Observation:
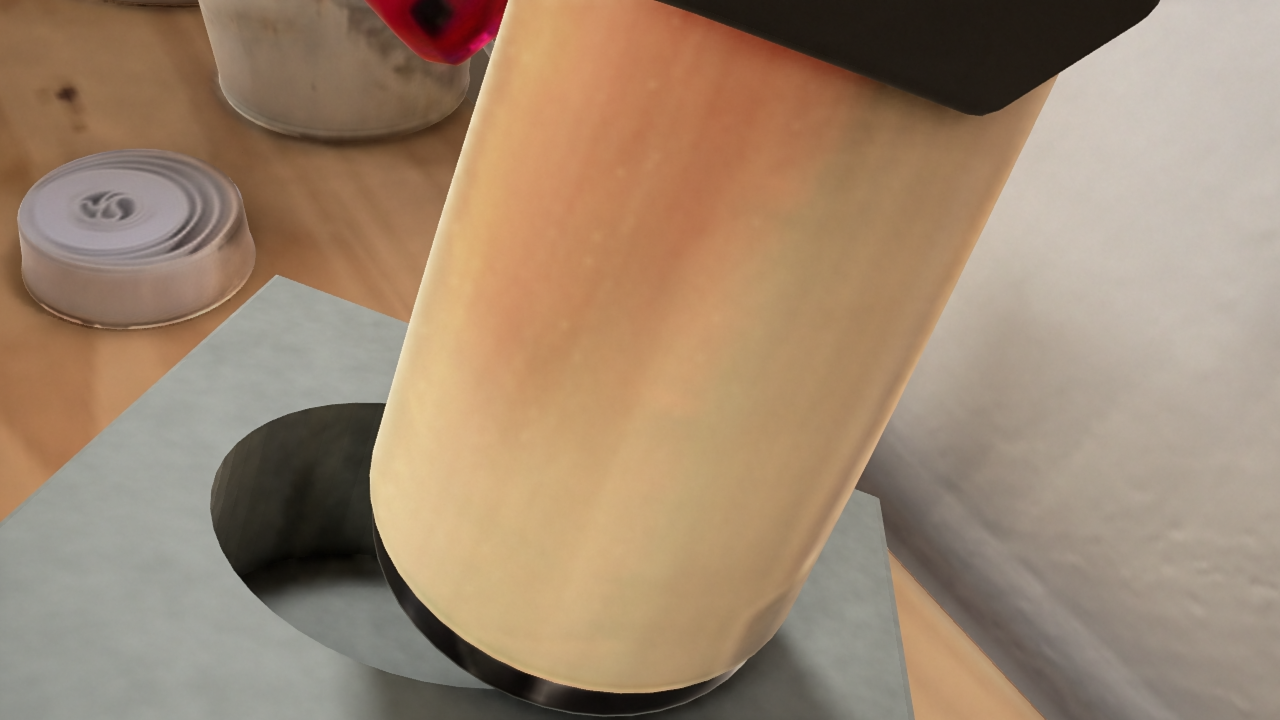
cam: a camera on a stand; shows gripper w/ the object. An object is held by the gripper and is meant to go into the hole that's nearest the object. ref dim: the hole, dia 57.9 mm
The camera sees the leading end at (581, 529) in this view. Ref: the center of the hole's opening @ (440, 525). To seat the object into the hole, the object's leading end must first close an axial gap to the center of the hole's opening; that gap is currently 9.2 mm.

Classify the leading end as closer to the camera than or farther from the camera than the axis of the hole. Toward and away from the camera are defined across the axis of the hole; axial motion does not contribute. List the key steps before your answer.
Leading end at (581, 529), hole at (440, 525)
Gap along the axis ≈ 9.2 mm
Pushed straight in, it lands at (559, 584)
Its miss has a component of 15.1 px closer to the camera
Scale that way ≈ 4.54 px/mm
Offset = 15.1 / 4.54 = 3.3 mm
Final answer: Closer
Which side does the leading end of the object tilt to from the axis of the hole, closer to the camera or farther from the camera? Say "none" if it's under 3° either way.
Farther
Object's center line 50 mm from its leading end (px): (705, 218)
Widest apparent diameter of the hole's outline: 449 px
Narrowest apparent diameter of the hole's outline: 266 px
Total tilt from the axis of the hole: 16°
